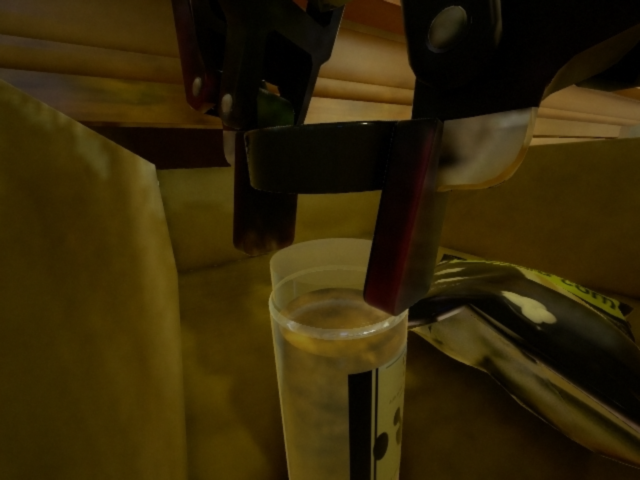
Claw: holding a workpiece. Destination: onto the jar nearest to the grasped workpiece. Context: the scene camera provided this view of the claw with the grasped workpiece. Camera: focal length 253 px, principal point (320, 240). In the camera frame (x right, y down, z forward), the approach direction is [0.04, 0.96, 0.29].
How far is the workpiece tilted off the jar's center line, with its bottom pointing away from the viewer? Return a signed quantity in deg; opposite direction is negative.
4
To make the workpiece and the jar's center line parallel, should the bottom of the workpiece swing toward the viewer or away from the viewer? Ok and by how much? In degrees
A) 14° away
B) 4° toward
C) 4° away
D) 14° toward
B
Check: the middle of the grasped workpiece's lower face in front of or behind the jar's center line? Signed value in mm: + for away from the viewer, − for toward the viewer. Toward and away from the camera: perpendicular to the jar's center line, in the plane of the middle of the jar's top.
-0.4
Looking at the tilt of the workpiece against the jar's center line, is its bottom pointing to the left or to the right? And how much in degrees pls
0°
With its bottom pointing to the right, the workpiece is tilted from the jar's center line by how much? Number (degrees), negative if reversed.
0
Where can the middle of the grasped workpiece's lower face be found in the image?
(334, 178)
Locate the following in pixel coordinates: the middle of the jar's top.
(336, 255)
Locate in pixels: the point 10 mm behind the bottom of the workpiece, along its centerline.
(333, 138)
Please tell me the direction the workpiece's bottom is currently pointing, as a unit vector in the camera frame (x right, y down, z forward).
[0.05, 0.93, 0.36]
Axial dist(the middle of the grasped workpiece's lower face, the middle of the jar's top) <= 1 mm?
no
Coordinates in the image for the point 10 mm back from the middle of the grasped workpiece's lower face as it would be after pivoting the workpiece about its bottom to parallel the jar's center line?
(333, 138)
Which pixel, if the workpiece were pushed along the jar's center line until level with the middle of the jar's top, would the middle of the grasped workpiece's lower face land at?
(336, 255)
